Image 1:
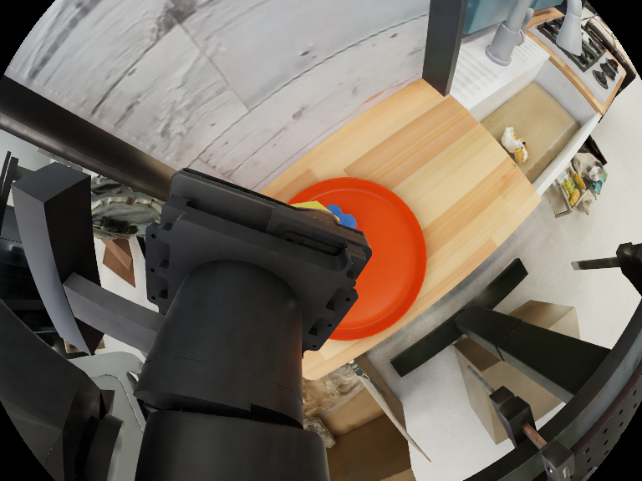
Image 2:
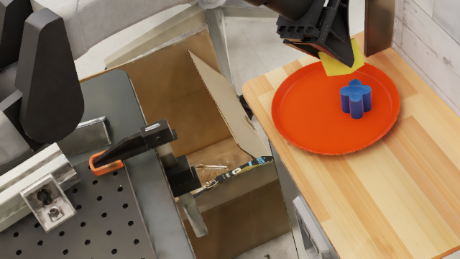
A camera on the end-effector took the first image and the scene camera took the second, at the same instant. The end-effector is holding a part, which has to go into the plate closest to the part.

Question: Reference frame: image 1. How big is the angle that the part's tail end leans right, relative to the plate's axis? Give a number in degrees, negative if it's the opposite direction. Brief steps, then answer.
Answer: Leading end at (325, 230)
10 mm back along its center line: (318, 232)
If it were straight, that would be at (322, 228)
The difference has a component of 4.0 px left
At about 1.19 px/mm, that's 4.0 / 1.19 = 3.4 mm
Its tail end leans asin(3.4 / 10) = 20° that way, so its leading end points right
Answer: -20

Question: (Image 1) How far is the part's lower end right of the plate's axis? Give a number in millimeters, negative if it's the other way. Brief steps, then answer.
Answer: Leading end at (325, 230), plate at (342, 257)
Gap along the axis ≈ 62.0 mm
Pushed straight in, it lands at (336, 239)
Its miss has a component of 5.9 px left
Scale that way ≈ 0.9 px/mm
Offset = 5.9 / 0.9 = 6.6 mm
Answer: -6.6

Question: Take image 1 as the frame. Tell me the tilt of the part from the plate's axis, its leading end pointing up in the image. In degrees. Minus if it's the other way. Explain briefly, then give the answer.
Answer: Leading end at (325, 230)
10 mm back along its center line: (318, 232)
If it were straight, that would be at (322, 228)
The difference has a component of 3.7 px down in the image
At about 1.2 px/mm, that's 3.7 / 1.2 = 3.1 mm
Its tail end leans asin(3.1 / 10) = 18° that way, so its leading end points up in the image
Answer: 18

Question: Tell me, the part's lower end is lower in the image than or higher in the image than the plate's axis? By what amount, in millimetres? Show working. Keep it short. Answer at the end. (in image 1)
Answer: Leading end at (325, 230), plate at (342, 257)
Gap along the axis ≈ 62.0 mm
Pushed straight in, it lands at (336, 239)
Its miss has a component of 18.4 px up in the image
Scale that way ≈ 0.91 px/mm
Offset = 18.4 / 0.91 = 20.2 mm
Answer: higher, 20.2 mm
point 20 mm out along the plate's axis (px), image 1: (339, 256)
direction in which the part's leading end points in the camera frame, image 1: [0.52, -0.21, 0.83]
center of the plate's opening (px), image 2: (333, 103)
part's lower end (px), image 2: (345, 70)
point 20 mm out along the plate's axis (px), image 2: (332, 93)
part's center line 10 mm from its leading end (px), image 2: (343, 64)
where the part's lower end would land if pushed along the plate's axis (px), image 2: (348, 100)
